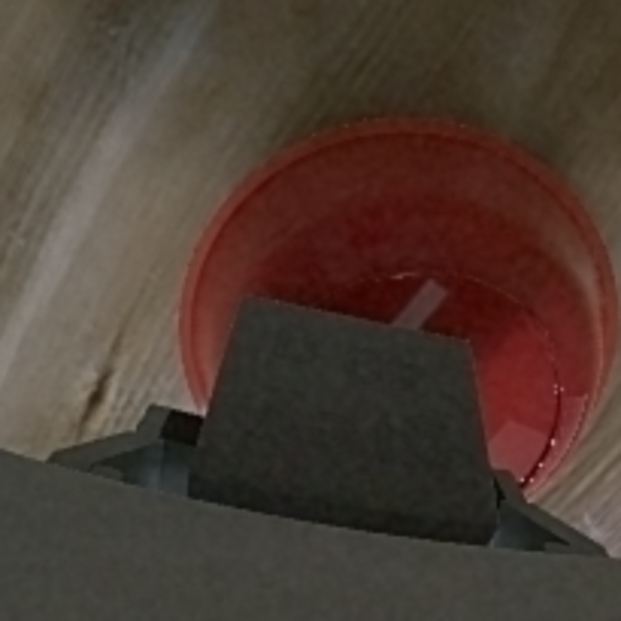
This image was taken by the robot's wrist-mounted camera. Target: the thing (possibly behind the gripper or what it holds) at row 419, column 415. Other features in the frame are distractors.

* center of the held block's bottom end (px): (333, 401)

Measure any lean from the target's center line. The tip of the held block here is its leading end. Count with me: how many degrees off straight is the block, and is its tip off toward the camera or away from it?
14 degrees, toward the camera.
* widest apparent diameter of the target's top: 236 px
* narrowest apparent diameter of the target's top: 202 px
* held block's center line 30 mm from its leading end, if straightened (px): (329, 468)
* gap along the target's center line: 23 mm
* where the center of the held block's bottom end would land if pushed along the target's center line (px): (336, 362)
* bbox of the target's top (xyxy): [295, 307, 530, 512]
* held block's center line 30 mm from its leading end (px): (326, 494)

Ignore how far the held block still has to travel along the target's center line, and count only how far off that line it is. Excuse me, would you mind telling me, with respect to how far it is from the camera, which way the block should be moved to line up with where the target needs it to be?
Farther from the camera

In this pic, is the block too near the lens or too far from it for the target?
Too near
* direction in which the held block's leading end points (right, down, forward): [0.02, -0.52, 0.85]
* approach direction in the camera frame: [-0.01, -0.29, 0.96]
